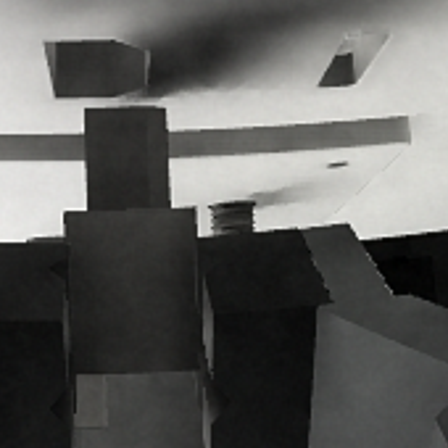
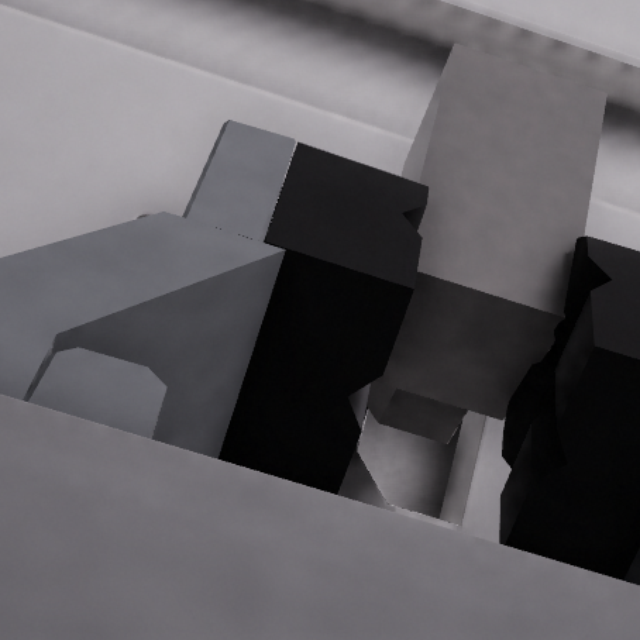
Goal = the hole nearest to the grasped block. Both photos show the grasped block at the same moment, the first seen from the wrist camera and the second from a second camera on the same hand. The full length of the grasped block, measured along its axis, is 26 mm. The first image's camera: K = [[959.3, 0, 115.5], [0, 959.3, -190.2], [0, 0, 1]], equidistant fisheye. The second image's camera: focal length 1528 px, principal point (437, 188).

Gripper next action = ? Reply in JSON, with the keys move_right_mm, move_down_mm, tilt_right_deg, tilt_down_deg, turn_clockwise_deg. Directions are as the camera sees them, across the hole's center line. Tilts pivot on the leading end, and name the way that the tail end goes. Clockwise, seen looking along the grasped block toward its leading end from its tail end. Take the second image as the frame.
{"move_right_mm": 1.8, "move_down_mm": 3.9, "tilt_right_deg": -2, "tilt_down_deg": 9, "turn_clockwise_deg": 0}

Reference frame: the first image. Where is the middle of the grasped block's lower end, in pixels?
(124, 116)

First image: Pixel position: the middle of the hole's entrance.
(97, 73)

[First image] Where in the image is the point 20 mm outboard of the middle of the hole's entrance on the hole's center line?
(101, 264)

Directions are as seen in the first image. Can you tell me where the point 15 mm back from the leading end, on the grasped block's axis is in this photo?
(130, 257)

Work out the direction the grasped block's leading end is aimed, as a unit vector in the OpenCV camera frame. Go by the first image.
[-0.03, -0.91, 0.42]

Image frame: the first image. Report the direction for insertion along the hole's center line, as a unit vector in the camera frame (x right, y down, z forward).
[-0.03, -0.83, 0.56]

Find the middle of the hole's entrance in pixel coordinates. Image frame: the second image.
(431, 404)

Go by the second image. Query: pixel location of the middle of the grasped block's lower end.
(420, 345)

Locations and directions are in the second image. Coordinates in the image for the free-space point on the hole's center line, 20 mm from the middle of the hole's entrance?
(491, 325)

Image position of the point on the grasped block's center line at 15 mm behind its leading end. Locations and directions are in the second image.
(468, 253)

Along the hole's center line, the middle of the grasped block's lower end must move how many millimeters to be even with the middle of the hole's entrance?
3.8 mm

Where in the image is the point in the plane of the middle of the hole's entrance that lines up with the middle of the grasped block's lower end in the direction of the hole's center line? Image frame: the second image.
(410, 360)

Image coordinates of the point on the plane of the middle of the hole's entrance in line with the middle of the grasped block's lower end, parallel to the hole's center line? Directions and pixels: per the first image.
(123, 82)
